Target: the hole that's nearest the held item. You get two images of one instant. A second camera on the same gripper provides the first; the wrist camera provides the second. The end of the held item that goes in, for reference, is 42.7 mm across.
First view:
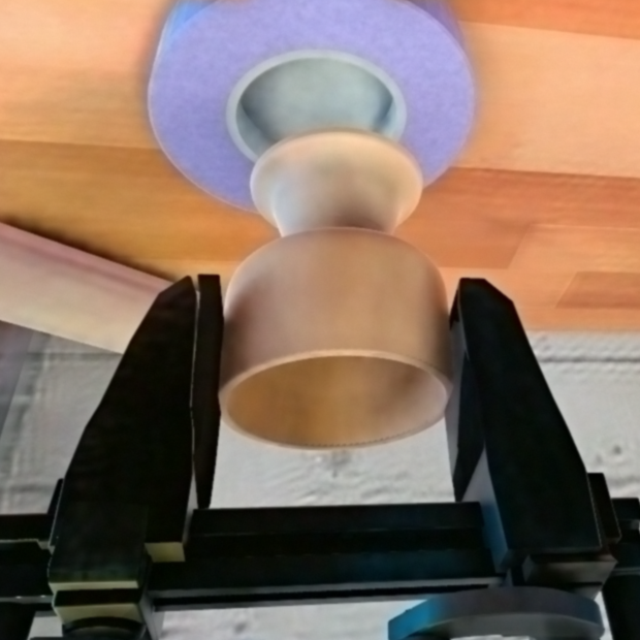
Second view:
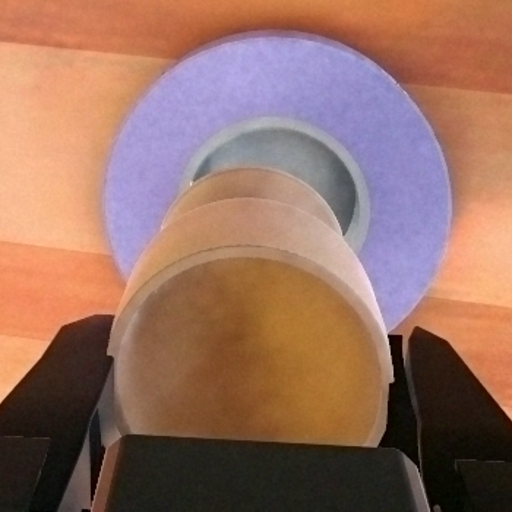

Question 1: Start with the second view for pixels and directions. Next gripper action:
Shift the held item 4.6 mm right and 2.2 mm to the near side. Then guide it straight in.
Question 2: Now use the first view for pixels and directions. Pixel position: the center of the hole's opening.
[317, 120]
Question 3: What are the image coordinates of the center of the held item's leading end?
[337, 185]
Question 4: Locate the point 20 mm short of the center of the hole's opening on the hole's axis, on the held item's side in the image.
[318, 173]
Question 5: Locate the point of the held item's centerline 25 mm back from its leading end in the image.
[337, 271]
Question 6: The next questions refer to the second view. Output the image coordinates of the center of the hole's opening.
[272, 210]
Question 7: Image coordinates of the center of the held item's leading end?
[250, 255]
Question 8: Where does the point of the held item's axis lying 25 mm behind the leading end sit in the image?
[248, 302]
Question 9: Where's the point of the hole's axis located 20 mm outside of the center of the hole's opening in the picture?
[271, 238]
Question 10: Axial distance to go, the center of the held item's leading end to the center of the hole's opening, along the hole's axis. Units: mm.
25.8 mm
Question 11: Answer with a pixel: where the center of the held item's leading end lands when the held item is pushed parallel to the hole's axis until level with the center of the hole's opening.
[253, 216]
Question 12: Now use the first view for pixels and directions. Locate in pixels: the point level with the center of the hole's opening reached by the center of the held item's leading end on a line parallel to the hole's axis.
[335, 115]
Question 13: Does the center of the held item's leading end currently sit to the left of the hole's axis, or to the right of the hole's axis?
right
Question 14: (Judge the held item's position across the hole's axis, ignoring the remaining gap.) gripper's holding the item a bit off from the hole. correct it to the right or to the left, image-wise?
to the left
